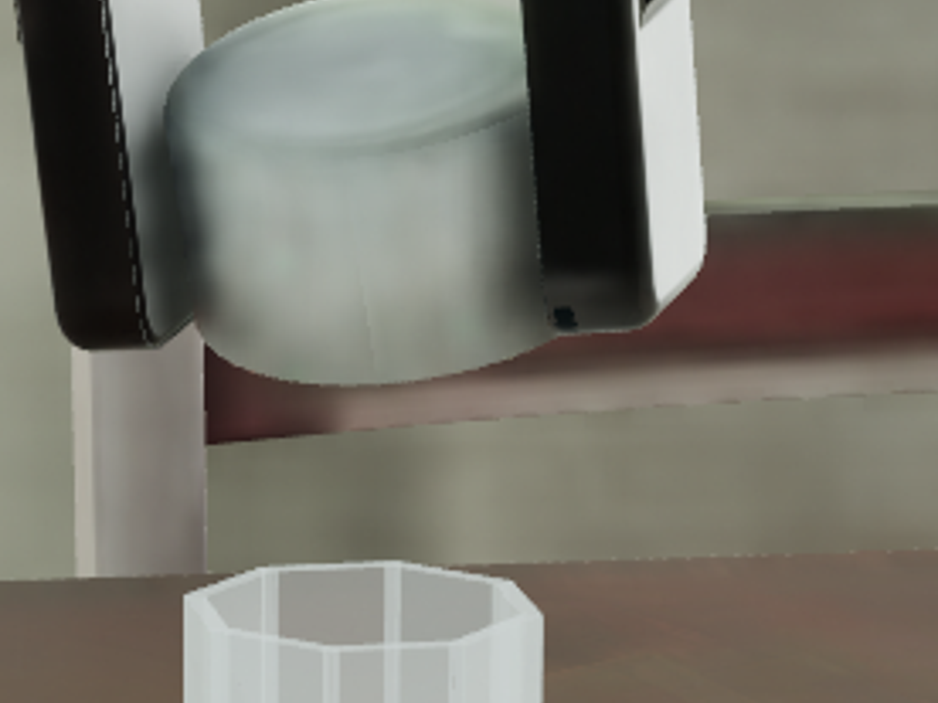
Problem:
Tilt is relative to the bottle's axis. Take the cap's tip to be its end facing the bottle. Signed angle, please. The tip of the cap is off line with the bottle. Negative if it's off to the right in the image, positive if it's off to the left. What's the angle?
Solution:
-9°
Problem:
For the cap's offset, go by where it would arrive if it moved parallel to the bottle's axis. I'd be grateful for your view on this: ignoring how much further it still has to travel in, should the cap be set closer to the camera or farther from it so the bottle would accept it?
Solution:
closer
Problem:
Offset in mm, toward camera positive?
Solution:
-4.0 mm
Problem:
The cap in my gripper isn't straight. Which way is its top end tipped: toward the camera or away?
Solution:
Toward the camera.
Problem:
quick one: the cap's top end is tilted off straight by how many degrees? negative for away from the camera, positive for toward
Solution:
+12°
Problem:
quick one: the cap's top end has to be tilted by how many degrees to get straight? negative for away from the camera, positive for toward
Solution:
-12°
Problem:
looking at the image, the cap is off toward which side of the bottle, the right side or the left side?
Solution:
the right side
